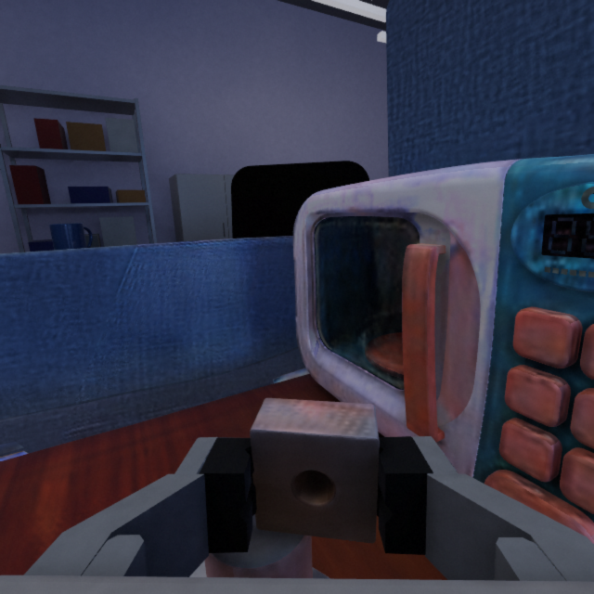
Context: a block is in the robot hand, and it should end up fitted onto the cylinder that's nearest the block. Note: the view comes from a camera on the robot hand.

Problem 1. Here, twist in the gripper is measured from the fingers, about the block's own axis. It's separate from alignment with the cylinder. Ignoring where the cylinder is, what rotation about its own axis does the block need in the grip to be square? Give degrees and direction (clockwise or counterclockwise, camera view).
7° counterclockwise
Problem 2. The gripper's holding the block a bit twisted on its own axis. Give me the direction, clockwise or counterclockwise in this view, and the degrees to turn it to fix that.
Counterclockwise, 7°
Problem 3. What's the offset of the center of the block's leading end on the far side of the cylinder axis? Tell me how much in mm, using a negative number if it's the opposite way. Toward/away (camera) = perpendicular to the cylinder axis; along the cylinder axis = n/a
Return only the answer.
-2.0
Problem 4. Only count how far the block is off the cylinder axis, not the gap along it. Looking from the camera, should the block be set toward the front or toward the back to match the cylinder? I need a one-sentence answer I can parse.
It should be set toward the back.
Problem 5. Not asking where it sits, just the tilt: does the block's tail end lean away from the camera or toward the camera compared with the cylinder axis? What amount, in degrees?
0 deg
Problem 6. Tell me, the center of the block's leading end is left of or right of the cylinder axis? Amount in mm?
right, 16.0 mm
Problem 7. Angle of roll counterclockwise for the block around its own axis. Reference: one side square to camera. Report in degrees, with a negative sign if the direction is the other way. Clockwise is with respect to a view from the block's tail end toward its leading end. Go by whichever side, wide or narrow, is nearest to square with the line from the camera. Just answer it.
-6
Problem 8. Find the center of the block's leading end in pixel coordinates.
(317, 512)
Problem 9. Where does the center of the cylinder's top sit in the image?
(256, 513)
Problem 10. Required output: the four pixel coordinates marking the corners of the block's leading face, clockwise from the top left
(269, 485), (372, 496), (375, 545), (255, 530)
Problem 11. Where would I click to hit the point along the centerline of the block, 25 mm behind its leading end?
(315, 429)
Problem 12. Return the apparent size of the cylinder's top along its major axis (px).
114 px
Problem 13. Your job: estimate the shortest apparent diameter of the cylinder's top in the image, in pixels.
93 px
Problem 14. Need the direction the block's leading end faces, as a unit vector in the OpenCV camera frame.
[0.03, 0.97, 0.24]
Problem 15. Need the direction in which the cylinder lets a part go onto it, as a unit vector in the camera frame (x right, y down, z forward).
[0.03, 0.97, 0.25]
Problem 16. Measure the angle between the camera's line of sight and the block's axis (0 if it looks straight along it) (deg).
44 deg
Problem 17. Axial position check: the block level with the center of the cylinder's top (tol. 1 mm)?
yes
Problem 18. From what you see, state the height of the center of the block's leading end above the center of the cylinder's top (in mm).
0.7 mm
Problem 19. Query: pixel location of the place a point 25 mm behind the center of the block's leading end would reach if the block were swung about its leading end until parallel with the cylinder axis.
(315, 430)
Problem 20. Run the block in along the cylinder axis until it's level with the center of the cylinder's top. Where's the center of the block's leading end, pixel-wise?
(317, 514)
